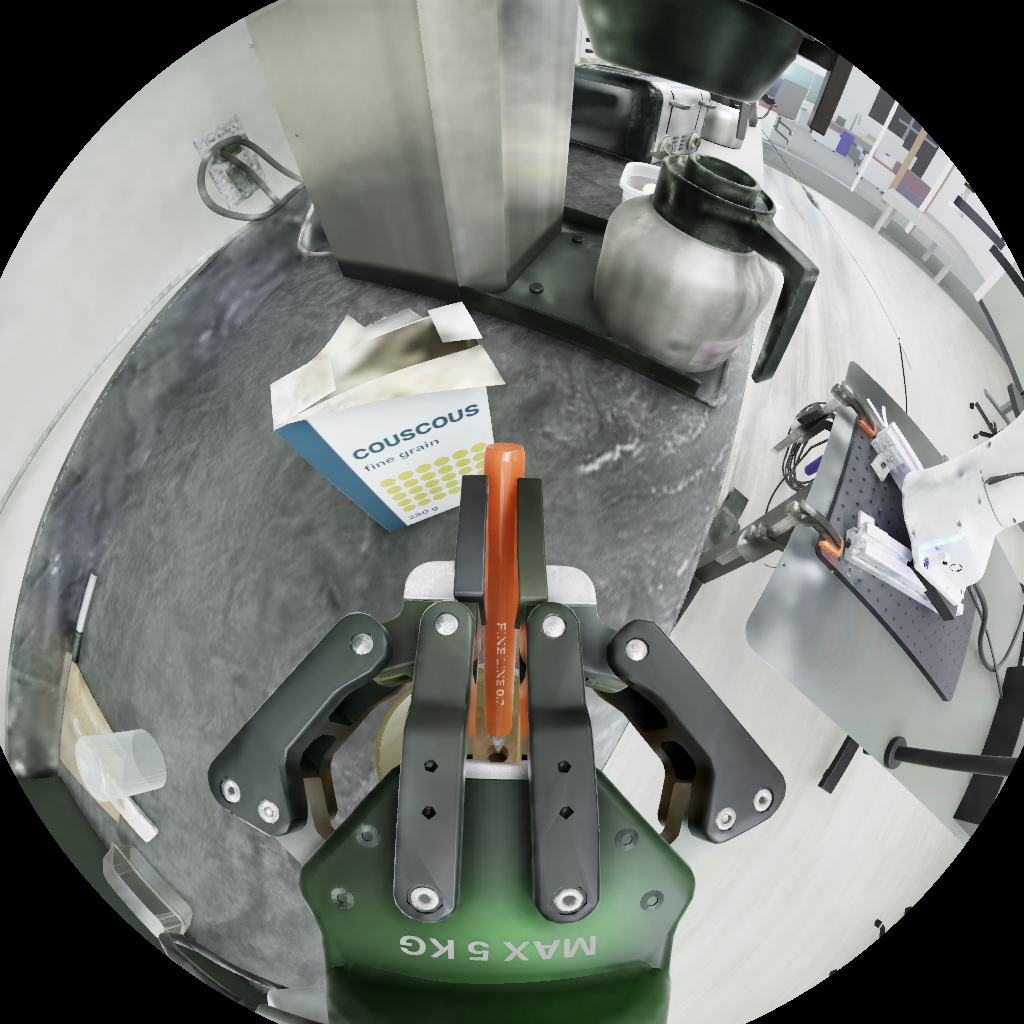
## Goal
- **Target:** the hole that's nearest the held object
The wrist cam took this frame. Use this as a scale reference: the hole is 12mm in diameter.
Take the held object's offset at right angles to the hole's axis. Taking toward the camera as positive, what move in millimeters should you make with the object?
-5.4 mm

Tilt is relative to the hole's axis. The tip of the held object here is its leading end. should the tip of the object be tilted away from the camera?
yes

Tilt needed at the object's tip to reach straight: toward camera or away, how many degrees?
Away, 9°
